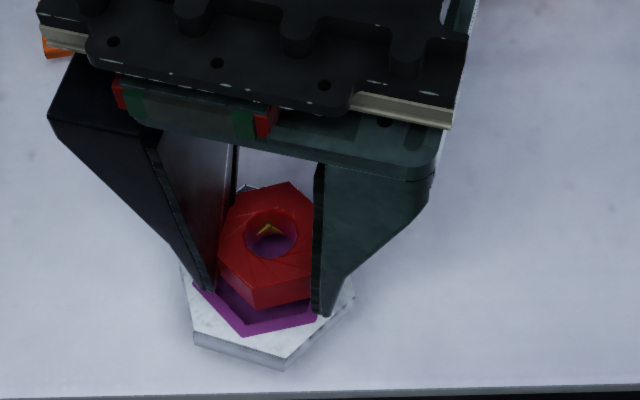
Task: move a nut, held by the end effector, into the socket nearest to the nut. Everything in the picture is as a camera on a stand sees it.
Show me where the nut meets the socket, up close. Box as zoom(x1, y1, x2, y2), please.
zoom(110, 160, 350, 400)
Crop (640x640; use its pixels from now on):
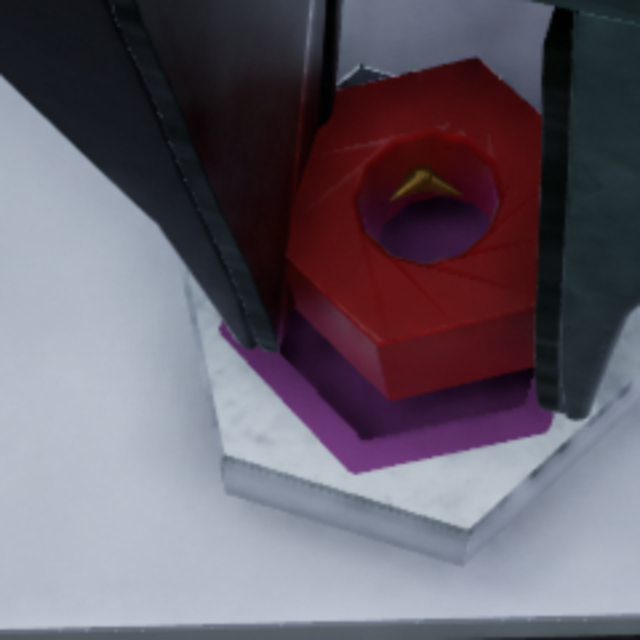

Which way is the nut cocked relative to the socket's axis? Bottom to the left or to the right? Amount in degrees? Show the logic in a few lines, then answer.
Bottom at (439, 258)
10 mm back along its center line: (431, 214)
If it were straight, that would be at (443, 225)
The difference has a component of 13.4 px to the left
At about 10.28 px/mm, that's 13.4 / 10.28 = 1.3 mm
Its top leans asin(1.3 / 10) = 7° that way, so its bottom points to the right
So: 7° right

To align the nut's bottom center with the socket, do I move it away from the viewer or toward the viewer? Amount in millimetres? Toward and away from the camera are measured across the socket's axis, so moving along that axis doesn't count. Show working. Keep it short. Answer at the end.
Bottom at (439, 258), socket at (413, 291)
Gap along the axis ≈ 5.5 mm
Pushed straight in, it lands at (437, 275)
Its miss has a component of 17.6 px away from the viewer
Scale that way ≈ 9.3 px/mm
Offset = 17.6 / 9.3 = 1.9 mm
So: 1.9 mm toward

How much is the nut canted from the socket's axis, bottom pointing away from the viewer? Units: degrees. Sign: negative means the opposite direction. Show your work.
Bottom at (439, 258)
10 mm back along its center line: (431, 214)
If it were straight, that would be at (443, 225)
The difference has a component of 9.9 px away from the viewer
At about 9.68 px/mm, that's 9.9 / 9.68 = 1.0 mm
Its top leans asin(1.0 / 10) = 6° that way, so its bottom points toward the viewer
So: -6
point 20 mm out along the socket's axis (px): (419, 225)
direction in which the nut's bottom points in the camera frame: [0.04, 0.48, 0.88]
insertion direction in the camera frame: [-0.08, 0.37, 0.92]
